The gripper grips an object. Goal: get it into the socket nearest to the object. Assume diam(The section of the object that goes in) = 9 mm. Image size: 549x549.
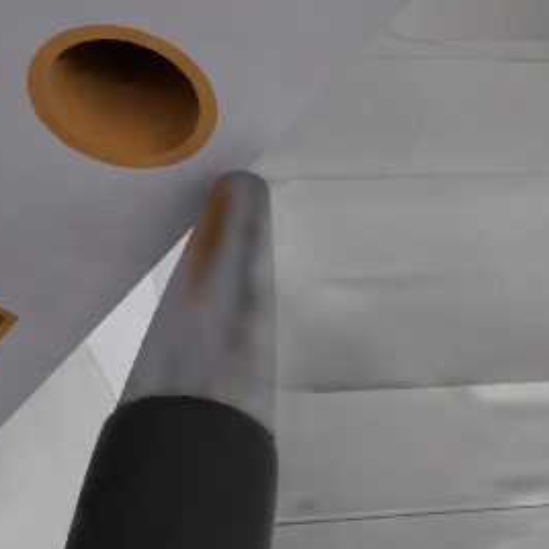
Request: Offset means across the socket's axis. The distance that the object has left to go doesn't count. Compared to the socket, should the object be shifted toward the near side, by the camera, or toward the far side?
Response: Toward the near side, 3.3 mm.

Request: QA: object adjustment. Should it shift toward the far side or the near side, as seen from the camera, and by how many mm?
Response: Near side, 3.3 mm

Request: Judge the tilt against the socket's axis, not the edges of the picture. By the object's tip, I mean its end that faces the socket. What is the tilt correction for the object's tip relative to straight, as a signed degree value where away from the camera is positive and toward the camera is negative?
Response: +4°

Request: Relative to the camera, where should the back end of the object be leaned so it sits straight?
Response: Toward the camera

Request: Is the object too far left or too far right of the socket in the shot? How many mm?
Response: Right, 8.7 mm
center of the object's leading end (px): (243, 187)
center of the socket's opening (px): (122, 100)
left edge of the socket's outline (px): (44, 79)
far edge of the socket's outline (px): (111, 153)
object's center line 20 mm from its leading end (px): (185, 467)
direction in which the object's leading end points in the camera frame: [0.12, -0.79, 0.60]
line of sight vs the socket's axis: 45 deg
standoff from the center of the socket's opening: 1.4 mm
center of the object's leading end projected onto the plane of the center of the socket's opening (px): (246, 171)
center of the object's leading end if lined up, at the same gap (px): (117, 116)
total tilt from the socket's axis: 5 deg
